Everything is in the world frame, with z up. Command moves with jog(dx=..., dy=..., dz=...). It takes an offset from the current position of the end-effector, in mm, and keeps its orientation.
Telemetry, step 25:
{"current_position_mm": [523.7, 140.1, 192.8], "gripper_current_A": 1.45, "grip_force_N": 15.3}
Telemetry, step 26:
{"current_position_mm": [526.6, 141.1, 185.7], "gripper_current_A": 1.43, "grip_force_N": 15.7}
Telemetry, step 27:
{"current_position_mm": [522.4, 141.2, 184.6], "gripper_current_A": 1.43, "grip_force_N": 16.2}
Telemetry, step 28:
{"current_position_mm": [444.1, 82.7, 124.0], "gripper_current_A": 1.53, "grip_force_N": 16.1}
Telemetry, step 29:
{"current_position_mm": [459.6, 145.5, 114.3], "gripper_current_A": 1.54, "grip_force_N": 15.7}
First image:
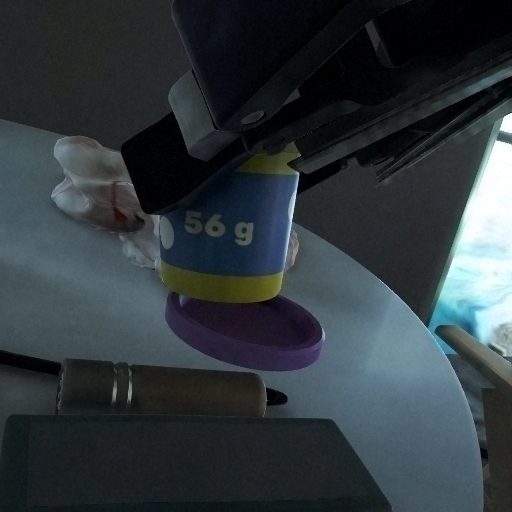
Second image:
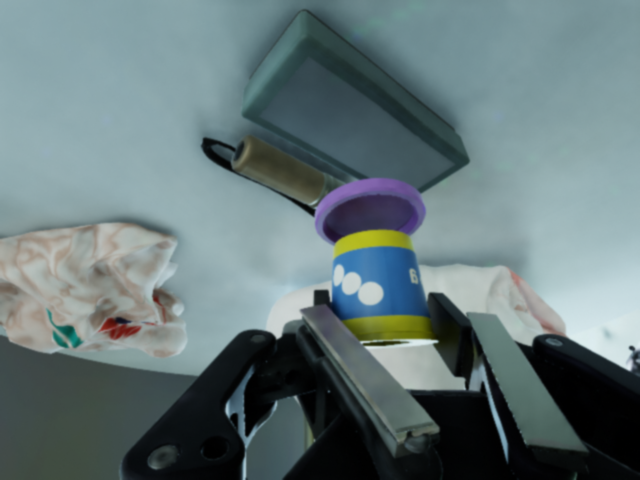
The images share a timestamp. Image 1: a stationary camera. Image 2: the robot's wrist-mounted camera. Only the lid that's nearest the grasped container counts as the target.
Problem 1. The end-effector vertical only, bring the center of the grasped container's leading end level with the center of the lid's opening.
jog(dx=0.0, dy=0.0, dz=-4.8)
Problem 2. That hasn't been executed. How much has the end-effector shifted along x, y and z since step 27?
[-62.8, 4.3, -70.3]
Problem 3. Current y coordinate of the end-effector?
145.5 mm
